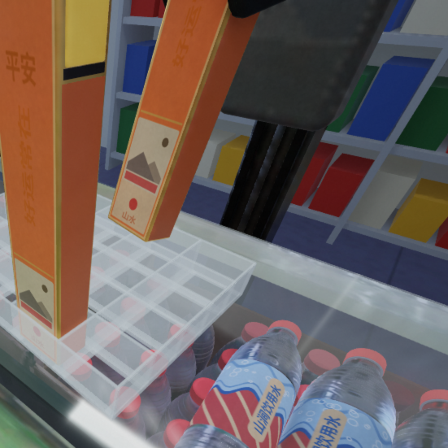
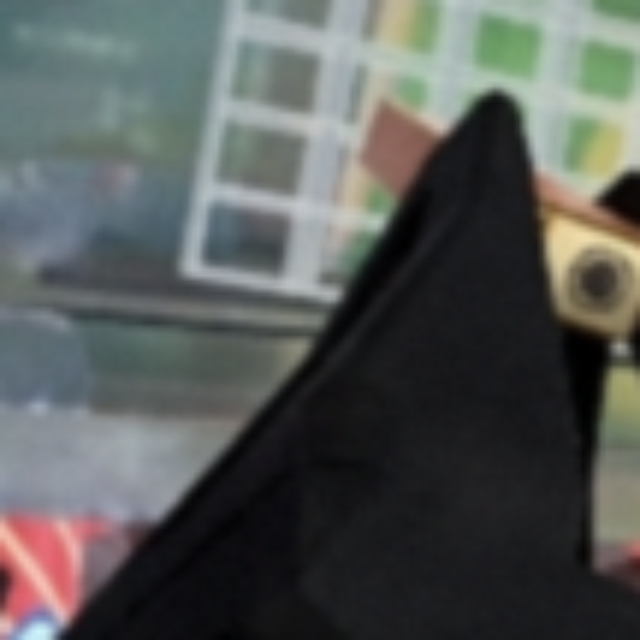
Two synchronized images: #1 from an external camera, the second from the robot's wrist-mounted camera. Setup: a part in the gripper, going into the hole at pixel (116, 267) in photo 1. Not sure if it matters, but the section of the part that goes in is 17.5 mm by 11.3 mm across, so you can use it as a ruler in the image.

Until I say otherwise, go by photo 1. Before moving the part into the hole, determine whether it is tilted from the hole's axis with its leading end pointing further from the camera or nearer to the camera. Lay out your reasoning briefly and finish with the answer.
If it were straight, the part would be seen about 60° from end-on
It's seen about 70° from end-on
Its back end leans 70 - 60 = 10° further from the camera, so its leading end points nearer to the camera
Answer: Nearer

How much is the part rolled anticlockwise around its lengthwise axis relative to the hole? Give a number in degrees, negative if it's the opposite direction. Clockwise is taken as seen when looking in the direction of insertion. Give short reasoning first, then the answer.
Across its leading end, its midline runs from (118, 216) to (158, 241)
Matched to the hole, that would run from (116, 217) to (160, 240)
So it's rolled about 9° clockwise
Answer: -9

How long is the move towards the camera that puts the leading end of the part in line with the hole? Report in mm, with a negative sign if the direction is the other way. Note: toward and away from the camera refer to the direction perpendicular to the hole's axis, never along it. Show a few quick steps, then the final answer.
Photo 1: leading end at (137, 228), hole at (116, 267)
Photo 2: leading end at (418, 149), hole at (406, 96)
Let g be the gap along the axis, d the offset away from photo 1's camera, and s the offset to the right in photo 1
s ≈ 4.5 mm
In photo 1 it looks 12.8 mm out along the axis: 0.81 g + 0.59 d - 0.01 s = 12.8
In photo 2 it looks 8.4 mm across the axis (down is positive): 0.99 d + 0.12 s = 8.4
Solving: g = 10.1 mm, d = 7.9 mm
Answer: 7.9

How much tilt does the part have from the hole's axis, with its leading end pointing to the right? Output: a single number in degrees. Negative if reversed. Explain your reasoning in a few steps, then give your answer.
Leading end at (137, 228)
50 mm back along its center line: (206, 24)
If it were straight, that would be at (172, 19)
The difference has a component of 36.6 px to the right
At about 4.71 px/mm, that's 36.6 / 4.71 = 7.8 mm
Its back end leans asin(7.8 / 50) = 9° that way, so its leading end points to the left
Answer: -9
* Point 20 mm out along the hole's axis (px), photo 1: (124, 209)
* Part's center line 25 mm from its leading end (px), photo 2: (454, 177)
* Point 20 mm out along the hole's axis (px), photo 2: (443, 85)
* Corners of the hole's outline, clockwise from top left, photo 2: (359, 44), (465, 69), (451, 147), (345, 123)
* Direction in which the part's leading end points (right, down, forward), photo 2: [-0.25, -0.26, 0.93]
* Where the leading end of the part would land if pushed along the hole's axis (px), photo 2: (400, 151)
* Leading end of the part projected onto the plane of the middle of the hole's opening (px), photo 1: (133, 255)
